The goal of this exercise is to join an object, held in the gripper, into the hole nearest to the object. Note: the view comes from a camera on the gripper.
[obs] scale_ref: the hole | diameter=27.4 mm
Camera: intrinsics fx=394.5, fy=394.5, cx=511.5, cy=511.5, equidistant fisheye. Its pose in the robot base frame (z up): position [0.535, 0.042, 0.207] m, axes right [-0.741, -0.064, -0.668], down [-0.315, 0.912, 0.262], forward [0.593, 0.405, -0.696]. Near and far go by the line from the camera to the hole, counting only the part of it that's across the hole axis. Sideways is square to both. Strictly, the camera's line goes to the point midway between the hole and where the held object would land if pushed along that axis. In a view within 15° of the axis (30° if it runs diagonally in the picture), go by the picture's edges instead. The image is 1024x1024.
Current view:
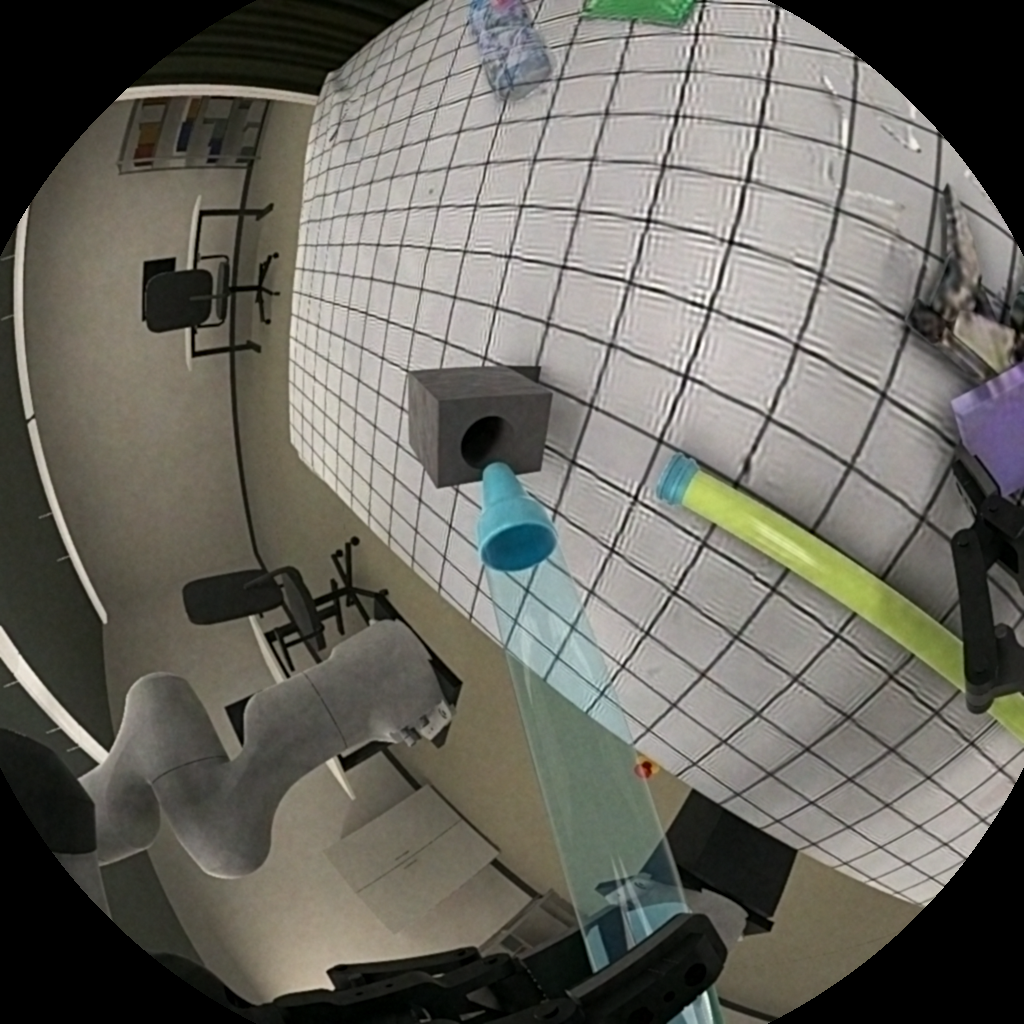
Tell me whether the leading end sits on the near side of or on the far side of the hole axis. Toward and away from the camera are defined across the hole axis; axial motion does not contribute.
far side
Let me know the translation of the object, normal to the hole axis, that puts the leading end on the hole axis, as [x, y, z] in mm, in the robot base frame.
[-1.3, -10.4, 2.1]
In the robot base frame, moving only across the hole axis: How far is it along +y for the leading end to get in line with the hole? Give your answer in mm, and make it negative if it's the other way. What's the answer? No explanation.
-10.4
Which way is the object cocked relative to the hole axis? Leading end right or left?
right
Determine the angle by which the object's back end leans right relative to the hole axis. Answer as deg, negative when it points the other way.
-17
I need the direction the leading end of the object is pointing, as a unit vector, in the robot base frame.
[0.78, -0.37, -0.50]
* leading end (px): (496, 471)
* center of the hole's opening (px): (488, 443)
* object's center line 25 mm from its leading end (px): (508, 510)
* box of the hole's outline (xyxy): [460, 415, 514, 469]
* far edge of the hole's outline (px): (504, 460)
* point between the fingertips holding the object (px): (650, 942)
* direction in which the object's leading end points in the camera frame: [-0.23, -0.72, 0.66]
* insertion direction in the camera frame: [-0.46, -0.54, 0.71]
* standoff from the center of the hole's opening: 8.6 mm
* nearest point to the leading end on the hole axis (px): (496, 451)
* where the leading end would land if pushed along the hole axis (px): (488, 463)
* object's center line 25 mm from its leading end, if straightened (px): (522, 499)
